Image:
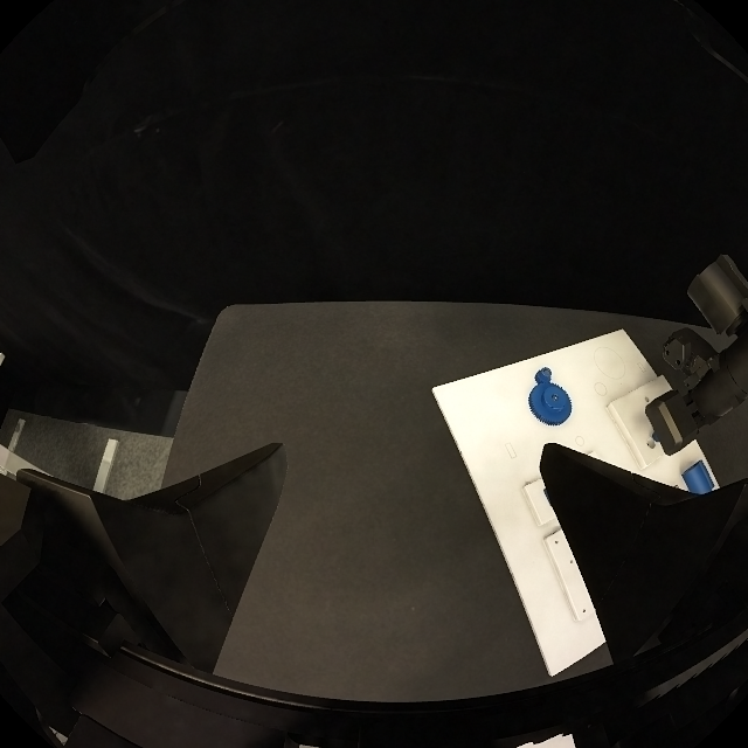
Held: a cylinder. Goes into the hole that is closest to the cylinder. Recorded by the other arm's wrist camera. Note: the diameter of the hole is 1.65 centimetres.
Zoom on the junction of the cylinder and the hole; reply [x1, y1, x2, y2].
[600, 390, 720, 510]
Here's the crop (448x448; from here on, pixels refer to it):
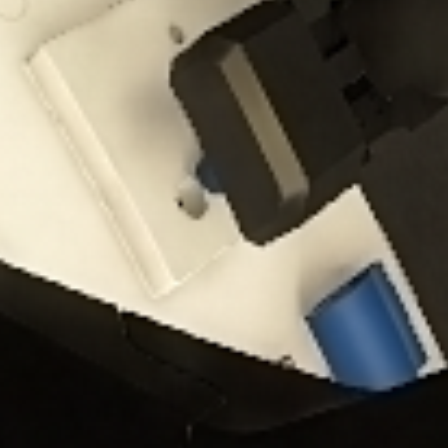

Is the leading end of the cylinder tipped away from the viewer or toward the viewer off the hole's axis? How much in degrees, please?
Can't tell exactly from this view: somewhere between 26° toward and 7° away. I'd look again from closer, or from another side.

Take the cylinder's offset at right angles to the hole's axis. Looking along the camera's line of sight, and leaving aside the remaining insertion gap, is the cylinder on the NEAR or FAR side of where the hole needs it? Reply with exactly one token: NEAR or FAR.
FAR

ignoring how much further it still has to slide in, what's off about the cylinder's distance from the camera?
it's too far

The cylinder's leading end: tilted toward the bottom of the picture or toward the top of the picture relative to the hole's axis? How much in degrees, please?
Hard to tell from this view: probably between 0° and 32° down. A closer look or another angle would help.

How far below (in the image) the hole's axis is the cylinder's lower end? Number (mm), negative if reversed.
-1.9

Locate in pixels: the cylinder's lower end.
(211, 177)

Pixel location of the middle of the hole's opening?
(191, 197)

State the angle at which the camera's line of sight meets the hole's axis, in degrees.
48°

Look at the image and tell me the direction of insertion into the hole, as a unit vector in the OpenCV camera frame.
[0.02, 0.56, 0.83]

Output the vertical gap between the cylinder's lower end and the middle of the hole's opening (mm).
4.7 mm

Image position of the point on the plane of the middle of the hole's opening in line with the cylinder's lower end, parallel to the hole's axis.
(204, 182)
